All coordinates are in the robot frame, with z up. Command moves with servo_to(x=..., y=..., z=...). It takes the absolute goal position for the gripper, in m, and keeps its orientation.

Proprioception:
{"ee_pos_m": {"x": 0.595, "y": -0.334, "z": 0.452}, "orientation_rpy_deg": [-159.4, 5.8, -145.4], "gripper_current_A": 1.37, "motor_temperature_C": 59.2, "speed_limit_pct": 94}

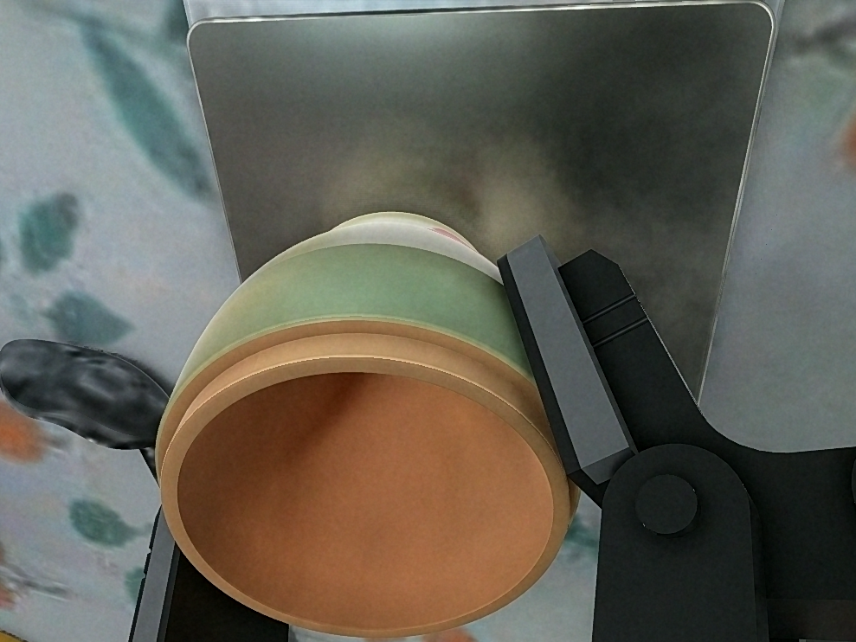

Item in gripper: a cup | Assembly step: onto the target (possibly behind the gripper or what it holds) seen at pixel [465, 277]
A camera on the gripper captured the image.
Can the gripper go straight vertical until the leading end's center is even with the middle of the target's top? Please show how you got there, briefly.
Now at {"x": 0.595, "y": -0.334, "z": 0.452}
Move by {"x": 0.000, "y": 0.000, "z": -0.006}
x: 0.595 + 0.000 = 0.595
y: -0.334 + 0.000 = -0.334
z: 0.452 - 0.006 = 0.446
Answer: servo_to(x=0.595, y=-0.334, z=0.446)
